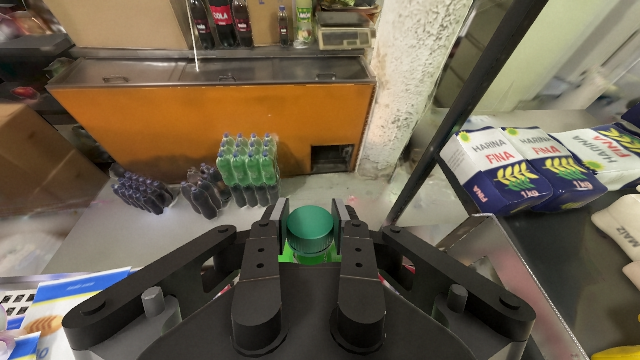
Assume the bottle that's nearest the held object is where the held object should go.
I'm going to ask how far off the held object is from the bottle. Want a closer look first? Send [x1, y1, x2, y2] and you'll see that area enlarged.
[260, 180, 360, 280]
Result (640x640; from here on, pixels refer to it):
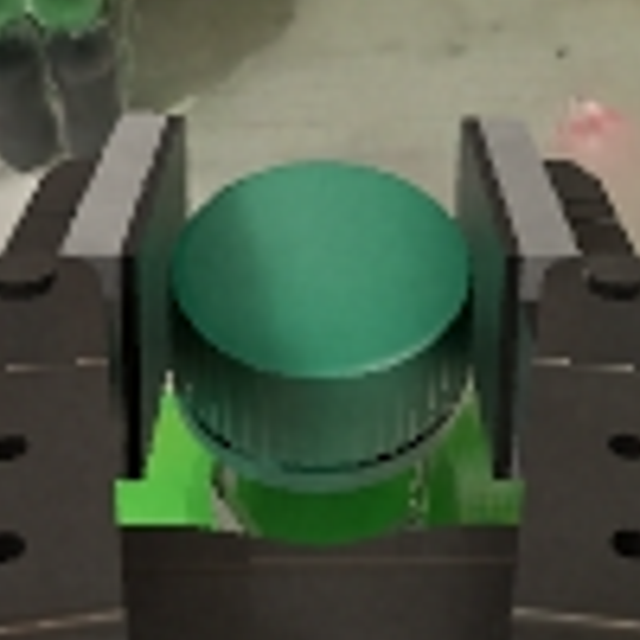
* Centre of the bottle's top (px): [324, 452]
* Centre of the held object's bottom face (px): [320, 365]
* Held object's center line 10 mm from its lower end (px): [321, 300]
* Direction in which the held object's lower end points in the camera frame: [-0.03, 0.82, 0.57]
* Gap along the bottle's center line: 14.4 mm
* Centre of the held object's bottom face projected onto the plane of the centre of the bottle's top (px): [320, 420]
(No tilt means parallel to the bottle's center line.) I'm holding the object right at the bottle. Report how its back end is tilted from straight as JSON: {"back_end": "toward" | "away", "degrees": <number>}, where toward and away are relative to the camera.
{"back_end": "away", "degrees": 15.5}
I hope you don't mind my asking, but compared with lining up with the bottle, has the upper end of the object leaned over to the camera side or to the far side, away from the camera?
Far side
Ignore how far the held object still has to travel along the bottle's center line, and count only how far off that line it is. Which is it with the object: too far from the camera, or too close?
Too far from the camera, 3.7 mm.
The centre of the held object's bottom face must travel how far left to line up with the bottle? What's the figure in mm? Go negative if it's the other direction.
-0.6
